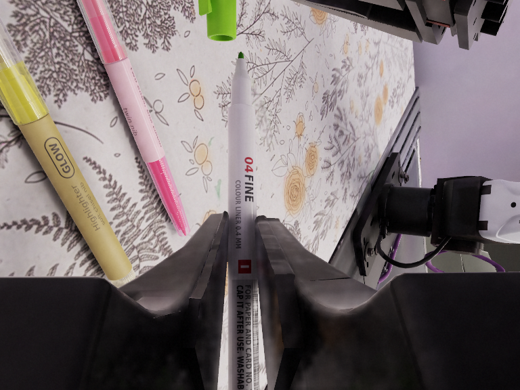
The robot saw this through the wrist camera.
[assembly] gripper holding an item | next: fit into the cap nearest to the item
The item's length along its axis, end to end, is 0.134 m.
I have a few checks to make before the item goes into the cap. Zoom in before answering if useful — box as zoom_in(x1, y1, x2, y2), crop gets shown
zoom_in(190, 0, 300, 110)
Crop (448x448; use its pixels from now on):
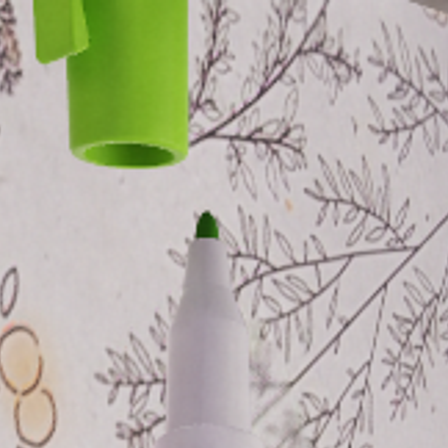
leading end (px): [206, 211]
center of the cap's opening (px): [129, 154]
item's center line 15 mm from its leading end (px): [208, 359]
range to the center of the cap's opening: 17.4 cm
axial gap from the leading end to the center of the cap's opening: 5.2 mm
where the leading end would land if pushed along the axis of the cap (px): [206, 154]
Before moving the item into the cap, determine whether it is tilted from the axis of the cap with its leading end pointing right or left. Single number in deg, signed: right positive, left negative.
0
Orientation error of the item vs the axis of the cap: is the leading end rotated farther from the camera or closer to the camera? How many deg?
19° farther
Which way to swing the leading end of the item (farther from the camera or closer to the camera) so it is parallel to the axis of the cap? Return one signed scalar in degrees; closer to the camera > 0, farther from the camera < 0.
19
